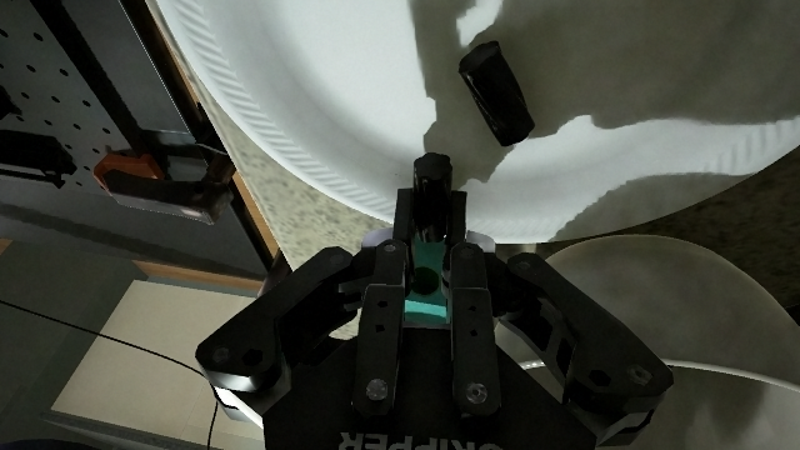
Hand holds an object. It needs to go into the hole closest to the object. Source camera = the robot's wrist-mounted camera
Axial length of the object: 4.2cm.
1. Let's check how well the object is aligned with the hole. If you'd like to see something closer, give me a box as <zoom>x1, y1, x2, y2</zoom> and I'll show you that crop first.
<zoom>350, 140, 530, 320</zoom>
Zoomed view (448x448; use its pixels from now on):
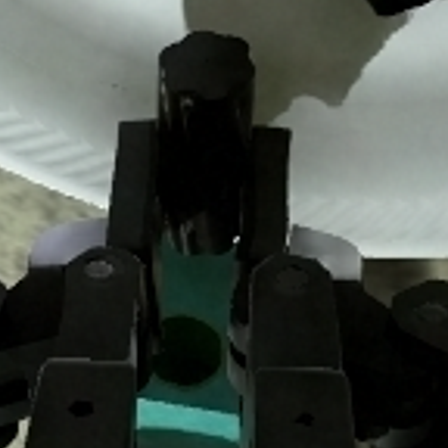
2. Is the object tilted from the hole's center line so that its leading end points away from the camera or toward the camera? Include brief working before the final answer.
If it were straight, the object would be seen about 36° from end-on
It's seen about 40° from end-on
Its tail end leans 40 - 36 = 4° away from the camera, so its leading end points toward the camera
=> toward
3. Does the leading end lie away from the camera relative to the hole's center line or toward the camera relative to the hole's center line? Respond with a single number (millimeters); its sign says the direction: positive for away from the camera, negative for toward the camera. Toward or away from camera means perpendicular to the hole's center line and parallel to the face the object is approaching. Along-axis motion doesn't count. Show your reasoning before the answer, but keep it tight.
Leading end at [201, 228], hole at [183, 349]
Gap along the axis ≈ 37.9 mm
Pushed straight in, it lands at [204, 333]
Its miss has a component of 15.4 px away from the camera
Scale that way ≈ 4.07 px/mm
Offset = 15.4 / 4.07 = 3.8 mm
=> 3.8
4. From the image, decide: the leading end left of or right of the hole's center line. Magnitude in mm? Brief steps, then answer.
Leading end at [201, 228], hole at [183, 349]
Gap along the axis ≈ 37.9 mm
Pushed straight in, it lands at [204, 333]
Its miss has a component of 21.3 px right
Scale that way ≈ 4.71 px/mm
Offset = 21.3 / 4.71 = 4.5 mm
=> right, 4.5 mm
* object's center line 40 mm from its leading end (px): [200, 67]
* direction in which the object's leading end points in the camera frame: [0.06, 0.65, 0.75]
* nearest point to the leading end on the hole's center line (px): [178, 245]
